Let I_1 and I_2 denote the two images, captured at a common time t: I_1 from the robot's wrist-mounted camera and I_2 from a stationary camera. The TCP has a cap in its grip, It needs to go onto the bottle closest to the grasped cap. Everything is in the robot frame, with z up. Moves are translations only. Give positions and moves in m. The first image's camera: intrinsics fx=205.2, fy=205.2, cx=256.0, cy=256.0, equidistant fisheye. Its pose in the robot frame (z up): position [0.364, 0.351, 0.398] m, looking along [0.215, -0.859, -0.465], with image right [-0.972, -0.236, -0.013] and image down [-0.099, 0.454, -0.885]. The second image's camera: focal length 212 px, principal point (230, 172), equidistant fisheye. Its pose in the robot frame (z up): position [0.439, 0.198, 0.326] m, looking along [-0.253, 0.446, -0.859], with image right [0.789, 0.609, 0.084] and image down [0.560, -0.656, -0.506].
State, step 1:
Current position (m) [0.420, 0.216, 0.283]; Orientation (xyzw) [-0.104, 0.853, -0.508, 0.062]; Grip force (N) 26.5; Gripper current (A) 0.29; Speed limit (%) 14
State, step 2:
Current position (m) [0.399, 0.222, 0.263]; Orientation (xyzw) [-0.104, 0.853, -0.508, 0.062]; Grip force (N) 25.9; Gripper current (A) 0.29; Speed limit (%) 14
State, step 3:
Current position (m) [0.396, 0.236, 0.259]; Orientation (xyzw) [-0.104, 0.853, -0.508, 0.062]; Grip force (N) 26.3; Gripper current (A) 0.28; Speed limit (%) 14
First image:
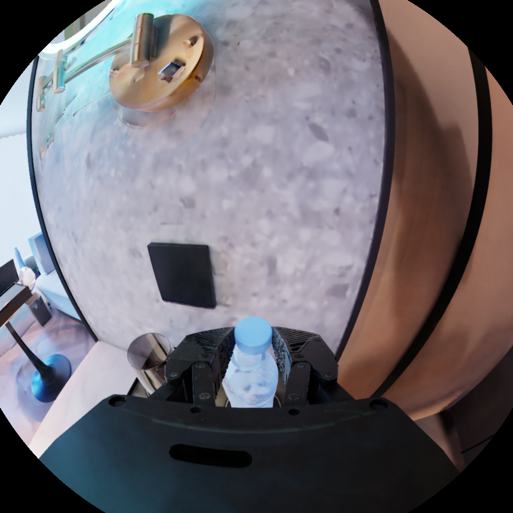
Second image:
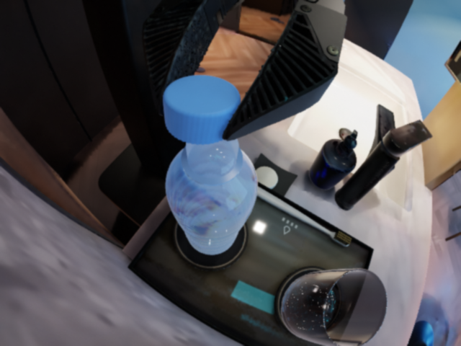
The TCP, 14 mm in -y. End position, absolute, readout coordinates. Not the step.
[0.396, 0.222, 0.259]
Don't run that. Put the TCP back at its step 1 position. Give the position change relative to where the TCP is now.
[0.024, -0.020, 0.024]
